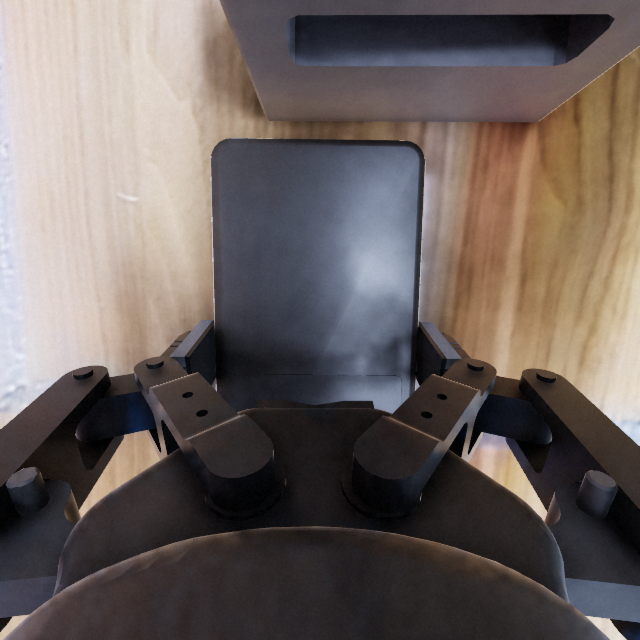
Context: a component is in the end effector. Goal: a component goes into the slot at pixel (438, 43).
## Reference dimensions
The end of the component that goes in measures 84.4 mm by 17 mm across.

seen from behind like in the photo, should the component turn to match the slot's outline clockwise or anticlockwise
anticlockwise
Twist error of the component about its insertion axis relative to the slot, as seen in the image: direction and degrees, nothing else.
clockwise 2°
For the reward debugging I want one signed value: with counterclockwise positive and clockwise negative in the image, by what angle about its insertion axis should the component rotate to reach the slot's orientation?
2°
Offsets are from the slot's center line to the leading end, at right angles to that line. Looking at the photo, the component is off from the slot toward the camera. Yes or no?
No
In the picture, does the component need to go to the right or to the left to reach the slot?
It needs to go to the right.
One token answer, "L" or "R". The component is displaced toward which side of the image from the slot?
L
